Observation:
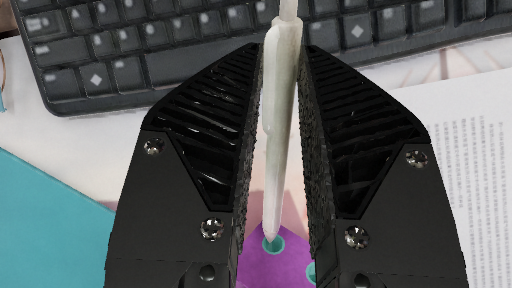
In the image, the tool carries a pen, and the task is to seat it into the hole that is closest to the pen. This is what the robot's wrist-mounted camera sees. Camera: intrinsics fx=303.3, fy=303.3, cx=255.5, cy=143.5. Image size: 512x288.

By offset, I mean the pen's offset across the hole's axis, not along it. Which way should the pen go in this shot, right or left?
It should go right.
